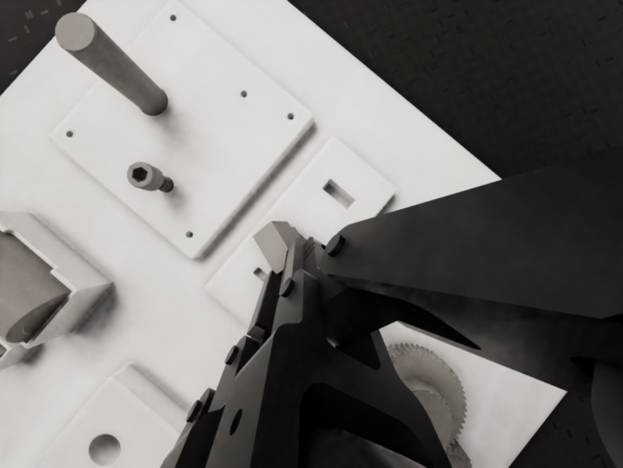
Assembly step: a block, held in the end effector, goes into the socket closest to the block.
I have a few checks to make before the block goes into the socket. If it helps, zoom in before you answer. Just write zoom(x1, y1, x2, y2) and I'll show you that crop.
zoom(250, 190, 350, 290)
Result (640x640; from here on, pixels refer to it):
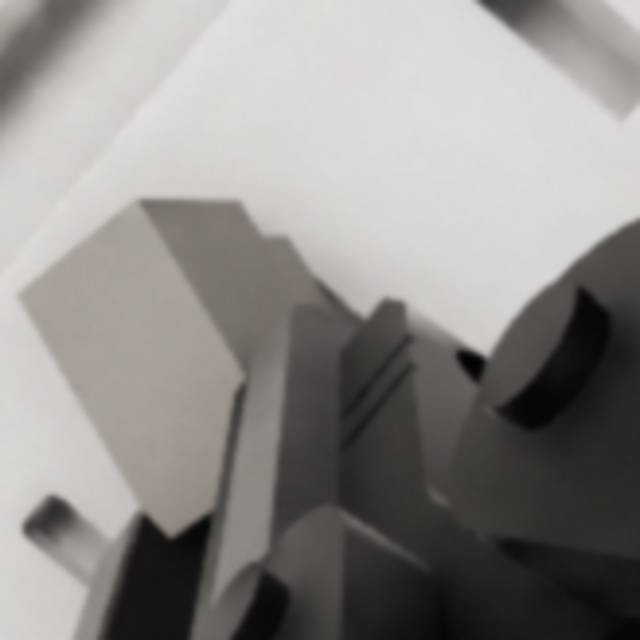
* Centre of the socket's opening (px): (307, 344)
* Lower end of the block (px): (301, 339)
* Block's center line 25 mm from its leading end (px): (155, 370)
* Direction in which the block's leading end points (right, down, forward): [0.35, -0.05, 0.94]

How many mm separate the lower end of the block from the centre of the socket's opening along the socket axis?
Unclear when looking along the axis: roughly 0 to 8 mm. A side view would help.
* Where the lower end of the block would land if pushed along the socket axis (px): (303, 338)
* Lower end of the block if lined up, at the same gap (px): (305, 345)
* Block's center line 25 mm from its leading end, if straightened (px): (281, 346)

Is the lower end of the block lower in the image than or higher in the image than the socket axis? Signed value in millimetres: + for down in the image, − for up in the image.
-0.5

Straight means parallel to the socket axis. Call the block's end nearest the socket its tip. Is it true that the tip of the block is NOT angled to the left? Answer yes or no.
yes

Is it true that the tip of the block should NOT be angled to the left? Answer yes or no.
no

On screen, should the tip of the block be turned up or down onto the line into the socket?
down

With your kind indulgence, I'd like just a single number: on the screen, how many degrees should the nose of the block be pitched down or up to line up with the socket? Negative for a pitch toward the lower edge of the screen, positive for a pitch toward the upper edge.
-4°
